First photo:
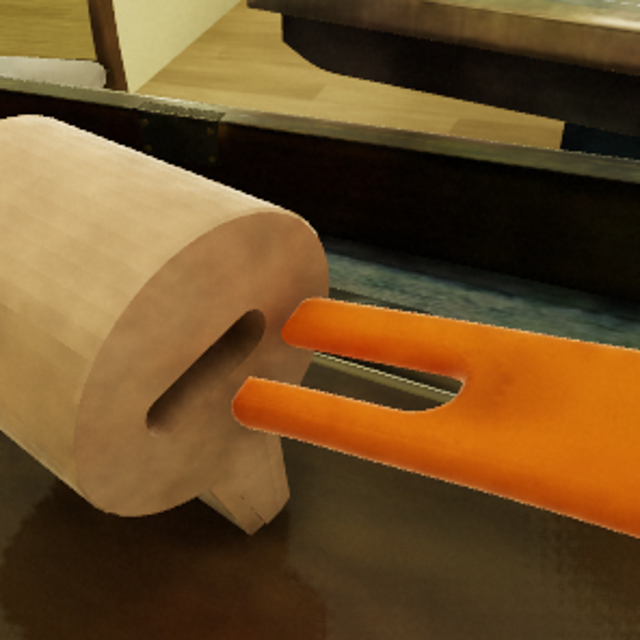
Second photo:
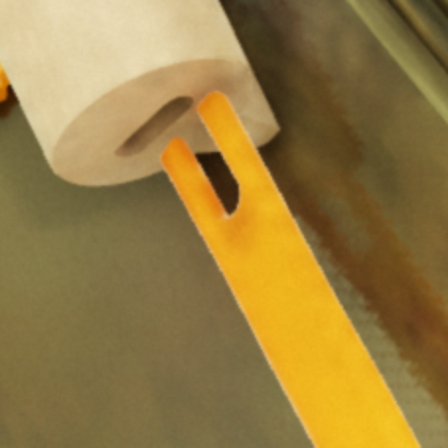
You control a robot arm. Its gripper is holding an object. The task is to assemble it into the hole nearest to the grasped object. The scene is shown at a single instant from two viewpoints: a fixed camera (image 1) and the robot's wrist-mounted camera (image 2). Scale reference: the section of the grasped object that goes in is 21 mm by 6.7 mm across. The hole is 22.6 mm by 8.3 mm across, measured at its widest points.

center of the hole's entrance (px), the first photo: (206, 374)
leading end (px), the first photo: (268, 359)
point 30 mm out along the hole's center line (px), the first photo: (414, 496)
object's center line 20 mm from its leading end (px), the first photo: (419, 392)
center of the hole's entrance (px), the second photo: (154, 127)
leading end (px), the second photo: (190, 124)
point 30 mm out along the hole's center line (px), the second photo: (214, 252)
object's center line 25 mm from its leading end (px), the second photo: (240, 214)
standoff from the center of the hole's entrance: 0.004 m
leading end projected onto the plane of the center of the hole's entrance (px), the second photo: (183, 109)
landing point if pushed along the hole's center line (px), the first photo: (247, 347)
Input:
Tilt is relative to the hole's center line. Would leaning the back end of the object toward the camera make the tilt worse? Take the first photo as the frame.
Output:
Yes
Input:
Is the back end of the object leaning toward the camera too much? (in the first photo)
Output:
Yes
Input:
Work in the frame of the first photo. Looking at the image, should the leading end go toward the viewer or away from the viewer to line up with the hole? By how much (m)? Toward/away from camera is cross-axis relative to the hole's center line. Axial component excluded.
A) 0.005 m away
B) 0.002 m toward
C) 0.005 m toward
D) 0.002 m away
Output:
C
